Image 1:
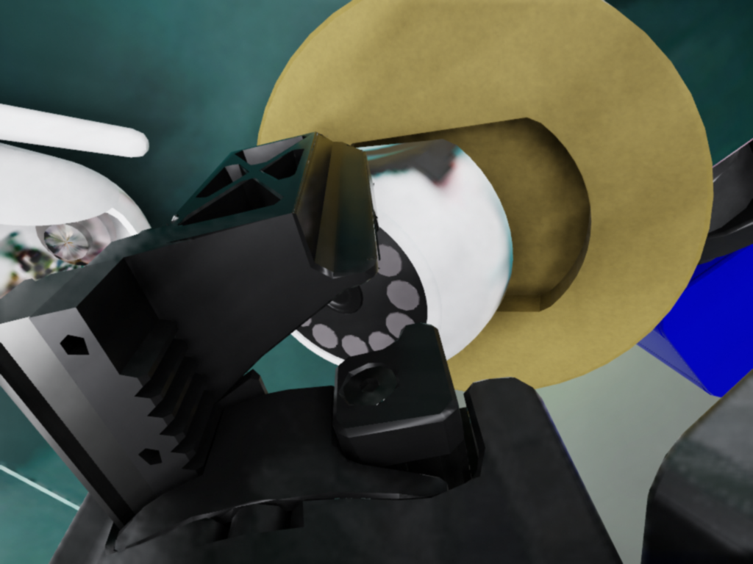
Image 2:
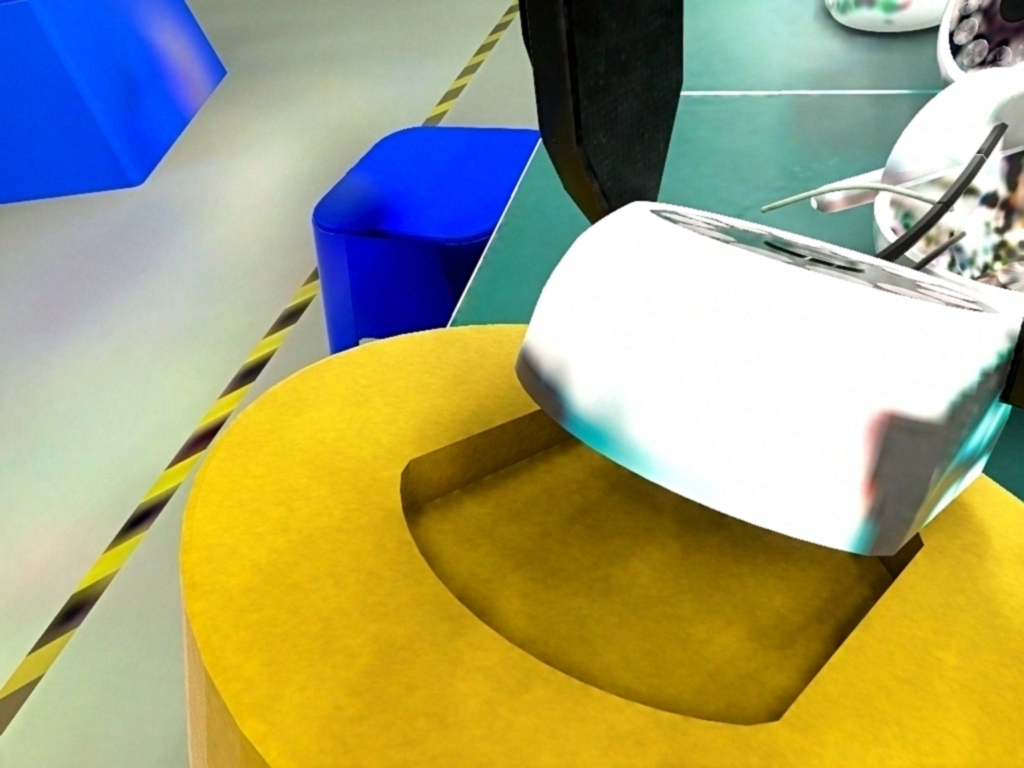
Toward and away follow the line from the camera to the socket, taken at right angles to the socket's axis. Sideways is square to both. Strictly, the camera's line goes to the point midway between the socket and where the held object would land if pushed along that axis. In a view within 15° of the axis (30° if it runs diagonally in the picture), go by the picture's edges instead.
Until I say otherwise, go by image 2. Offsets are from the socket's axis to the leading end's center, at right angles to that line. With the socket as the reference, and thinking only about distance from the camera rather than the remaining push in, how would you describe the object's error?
Further from the camera than the target

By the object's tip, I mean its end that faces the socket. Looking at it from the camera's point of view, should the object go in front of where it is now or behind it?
front

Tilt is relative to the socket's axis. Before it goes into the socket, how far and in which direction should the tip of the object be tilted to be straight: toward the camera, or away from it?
8.0° away from the camera

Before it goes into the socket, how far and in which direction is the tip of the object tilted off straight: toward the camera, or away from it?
8.0° toward the camera

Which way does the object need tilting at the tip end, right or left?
Right

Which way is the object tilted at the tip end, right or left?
Left

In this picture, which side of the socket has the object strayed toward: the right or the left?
It has strayed toward the right.

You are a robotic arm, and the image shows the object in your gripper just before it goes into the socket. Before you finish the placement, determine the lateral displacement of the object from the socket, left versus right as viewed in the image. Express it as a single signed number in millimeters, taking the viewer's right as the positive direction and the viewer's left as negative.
+8.7 mm

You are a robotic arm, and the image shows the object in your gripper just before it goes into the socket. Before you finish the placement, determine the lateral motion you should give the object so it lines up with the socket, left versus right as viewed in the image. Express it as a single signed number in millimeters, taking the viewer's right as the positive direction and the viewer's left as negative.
-8.7 mm
